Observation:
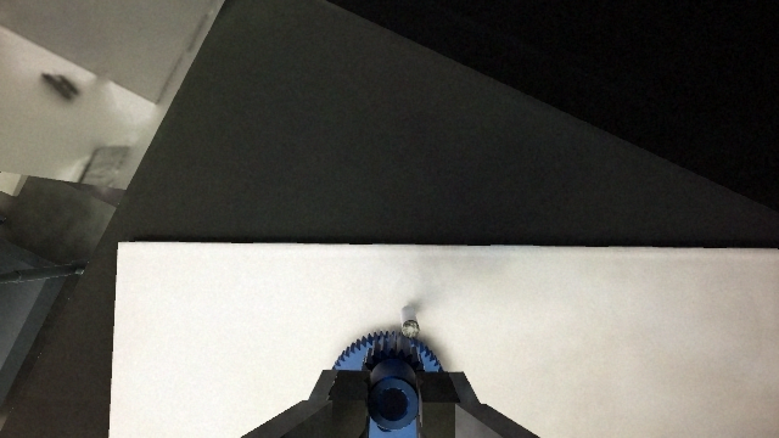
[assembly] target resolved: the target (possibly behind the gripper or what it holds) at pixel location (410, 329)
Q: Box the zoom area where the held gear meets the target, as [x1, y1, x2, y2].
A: [340, 290, 480, 430]
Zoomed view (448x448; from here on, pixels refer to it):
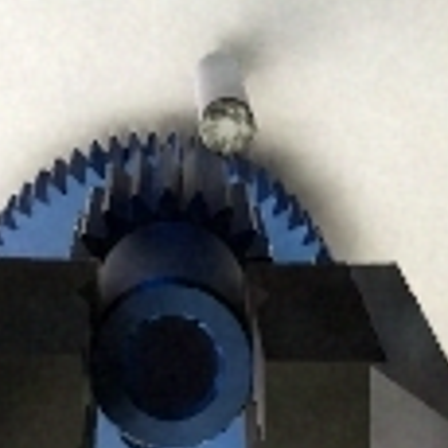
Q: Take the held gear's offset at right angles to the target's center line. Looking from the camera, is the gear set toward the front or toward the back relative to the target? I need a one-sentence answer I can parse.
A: It is set toward the back.
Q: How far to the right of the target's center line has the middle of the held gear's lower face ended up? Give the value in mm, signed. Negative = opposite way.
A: -8.6
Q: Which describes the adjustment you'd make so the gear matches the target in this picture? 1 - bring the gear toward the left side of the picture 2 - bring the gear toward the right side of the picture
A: 2
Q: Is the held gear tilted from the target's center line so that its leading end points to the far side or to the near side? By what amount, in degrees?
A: 0 degrees
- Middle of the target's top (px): [228, 126]
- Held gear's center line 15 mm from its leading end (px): [171, 325]
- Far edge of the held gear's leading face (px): [181, 340]
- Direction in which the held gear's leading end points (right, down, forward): [0.01, 0.03, 1.00]
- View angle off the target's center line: 21 degrees
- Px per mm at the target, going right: 7.3
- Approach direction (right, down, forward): [0.00, 0.04, 1.00]
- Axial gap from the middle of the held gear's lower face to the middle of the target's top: 19.8 mm
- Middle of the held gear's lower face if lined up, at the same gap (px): [242, 194]
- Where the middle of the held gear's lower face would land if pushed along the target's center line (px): [169, 166]
